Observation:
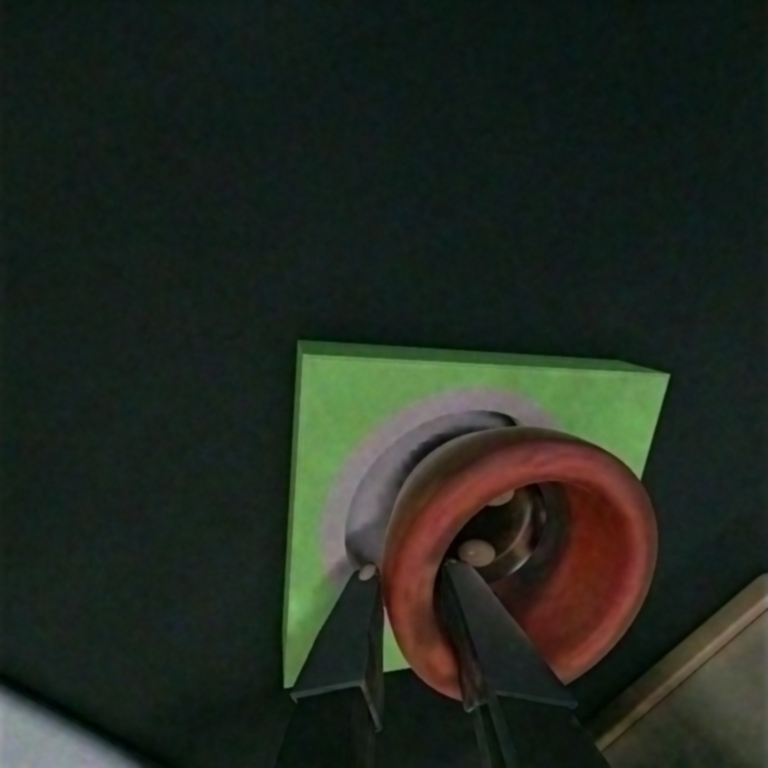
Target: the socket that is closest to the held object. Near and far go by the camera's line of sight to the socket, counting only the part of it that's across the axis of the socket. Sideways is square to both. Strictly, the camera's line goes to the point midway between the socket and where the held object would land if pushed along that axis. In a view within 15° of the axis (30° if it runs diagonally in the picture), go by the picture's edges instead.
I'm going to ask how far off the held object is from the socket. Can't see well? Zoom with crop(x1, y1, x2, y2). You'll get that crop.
crop(210, 300, 600, 690)
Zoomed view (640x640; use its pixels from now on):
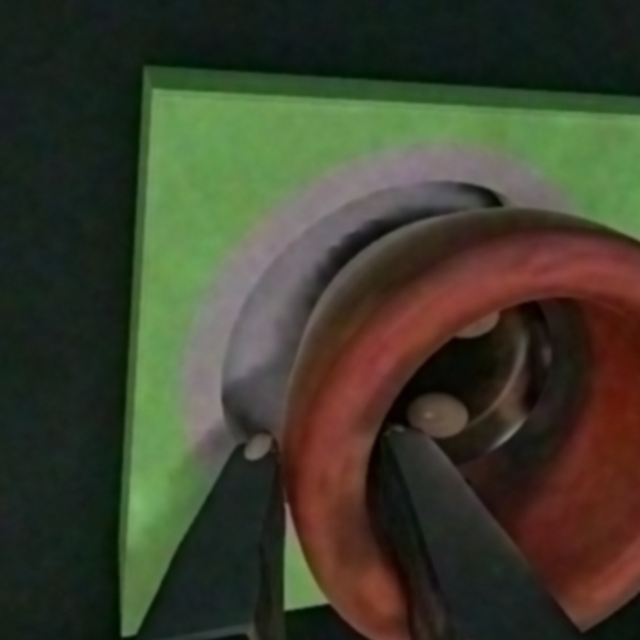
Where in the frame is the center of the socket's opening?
(410, 361)
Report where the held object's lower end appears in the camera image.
(436, 351)
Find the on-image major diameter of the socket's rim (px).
385
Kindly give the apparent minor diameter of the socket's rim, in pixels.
305
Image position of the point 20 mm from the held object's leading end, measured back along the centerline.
(493, 416)
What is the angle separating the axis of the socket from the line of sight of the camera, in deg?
41.9
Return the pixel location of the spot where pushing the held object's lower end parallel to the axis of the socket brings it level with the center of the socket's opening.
(430, 343)
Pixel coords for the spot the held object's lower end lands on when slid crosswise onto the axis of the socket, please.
(416, 369)
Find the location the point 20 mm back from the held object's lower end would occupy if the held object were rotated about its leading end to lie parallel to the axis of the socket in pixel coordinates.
(494, 421)
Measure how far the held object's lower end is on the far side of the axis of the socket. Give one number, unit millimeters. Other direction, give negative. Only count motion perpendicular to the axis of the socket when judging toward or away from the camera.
-0.4
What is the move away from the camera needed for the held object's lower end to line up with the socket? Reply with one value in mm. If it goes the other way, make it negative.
+0.4
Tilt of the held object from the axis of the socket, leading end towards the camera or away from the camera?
away
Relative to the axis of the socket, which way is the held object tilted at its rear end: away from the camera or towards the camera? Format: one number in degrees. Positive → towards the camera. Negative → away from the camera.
+3.1
